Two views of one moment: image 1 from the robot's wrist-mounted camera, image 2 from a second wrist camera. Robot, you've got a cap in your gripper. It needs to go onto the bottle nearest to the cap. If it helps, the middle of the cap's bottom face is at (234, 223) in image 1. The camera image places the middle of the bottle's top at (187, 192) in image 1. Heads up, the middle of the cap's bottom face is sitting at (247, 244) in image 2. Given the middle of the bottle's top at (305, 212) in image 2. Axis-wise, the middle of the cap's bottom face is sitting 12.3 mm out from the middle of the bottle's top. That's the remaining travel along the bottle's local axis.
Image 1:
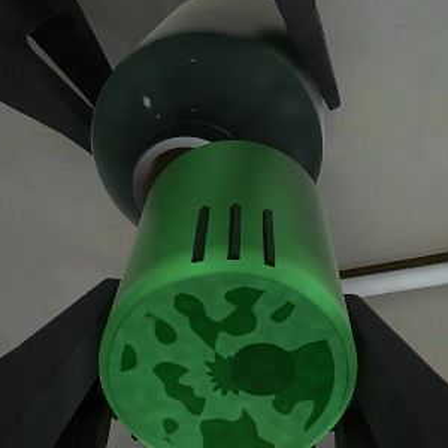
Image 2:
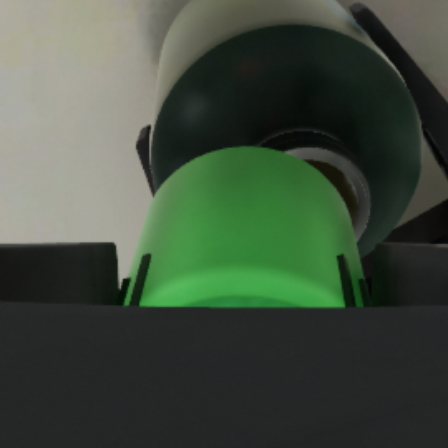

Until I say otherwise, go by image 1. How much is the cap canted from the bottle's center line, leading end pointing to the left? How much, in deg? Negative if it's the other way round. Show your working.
Leading end at (234, 223)
30 mm back along its center line: (230, 312)
If it were straight, that would be at (215, 310)
The difference has a component of 14.9 px to the right
At about 6.2 px/mm, that's 14.9 / 6.2 = 2.4 mm
Its tail end leans asin(2.4 / 30) = 5° that way, so its leading end points to the left
So: 5
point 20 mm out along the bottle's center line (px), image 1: (170, 236)
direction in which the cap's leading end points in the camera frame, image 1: [0.02, -0.37, 0.93]
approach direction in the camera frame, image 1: [0.10, -0.37, 0.93]
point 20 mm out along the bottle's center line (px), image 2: (321, 264)
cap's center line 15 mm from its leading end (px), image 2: (246, 289)
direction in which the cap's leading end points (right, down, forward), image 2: [0.05, -0.34, 0.94]
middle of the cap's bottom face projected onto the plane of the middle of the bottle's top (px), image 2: (243, 214)
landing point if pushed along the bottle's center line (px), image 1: (240, 197)
